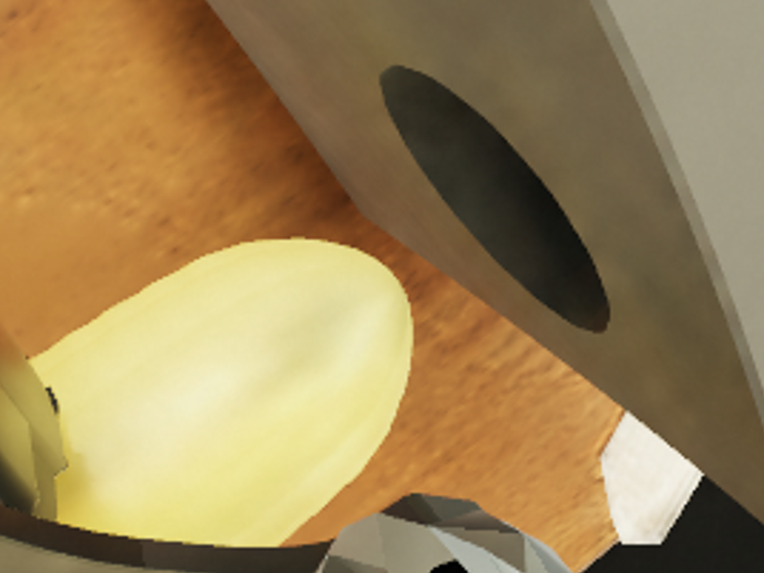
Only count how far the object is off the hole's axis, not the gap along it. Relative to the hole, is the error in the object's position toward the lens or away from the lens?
Away from the lens
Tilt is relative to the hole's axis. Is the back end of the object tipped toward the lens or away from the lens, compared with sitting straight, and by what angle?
Toward the lens, 2°
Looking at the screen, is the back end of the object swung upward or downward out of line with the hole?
upward
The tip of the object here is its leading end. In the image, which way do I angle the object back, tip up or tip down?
Tip up
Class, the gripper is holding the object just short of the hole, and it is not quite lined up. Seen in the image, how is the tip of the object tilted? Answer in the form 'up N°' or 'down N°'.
down 3°
